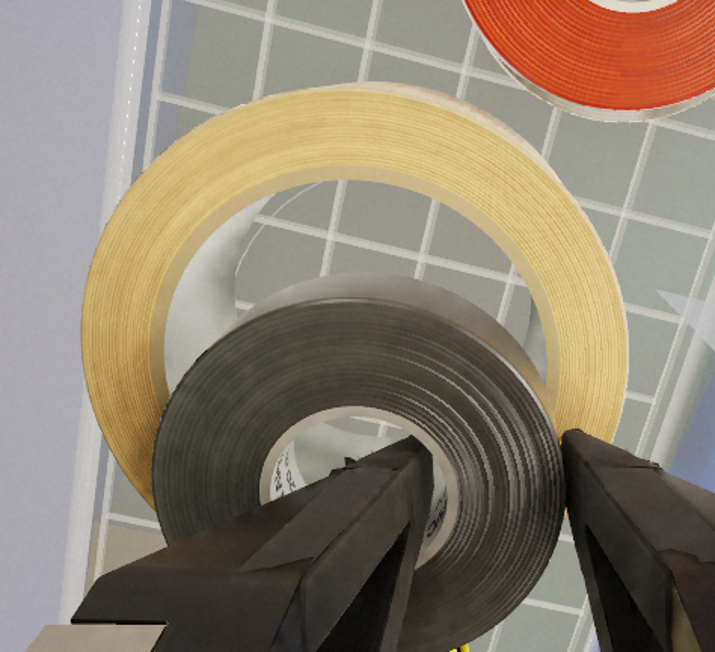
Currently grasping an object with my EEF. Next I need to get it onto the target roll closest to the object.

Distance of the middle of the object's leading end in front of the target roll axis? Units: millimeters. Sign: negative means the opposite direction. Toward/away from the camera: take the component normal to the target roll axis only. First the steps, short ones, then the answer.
Leading end at [372, 451], target roll at [357, 371]
Gap along the axis ≈ 1.7 mm
Pushed straight on, it lands at [373, 447]
Its miss has a component of 67.5 px away from the viewer
Scale that way ≈ 4.44 px/mm
Offset = 67.5 / 4.44 = 15.2 mm
Final answer: -15.2

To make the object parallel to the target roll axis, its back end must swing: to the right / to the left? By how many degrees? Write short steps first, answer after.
Leading end at [372, 451]
10 mm back along its center line: [366, 474]
If it were straight, that would be at [366, 474]
The difference has a component of 0.7 px to the left
At about 5.14 px/mm, that's 0.7 / 5.14 = 0.1 mm
Its back end leans asin(0.1 / 10) = 1° that way, so its leading end points to the right
Final answer: Right, 1°

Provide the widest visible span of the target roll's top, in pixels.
555 px

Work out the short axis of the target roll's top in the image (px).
511 px

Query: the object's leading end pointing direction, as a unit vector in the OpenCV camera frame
[0.00, -0.30, 0.95]

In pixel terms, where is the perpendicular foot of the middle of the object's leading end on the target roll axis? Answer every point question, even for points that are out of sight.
[355, 374]
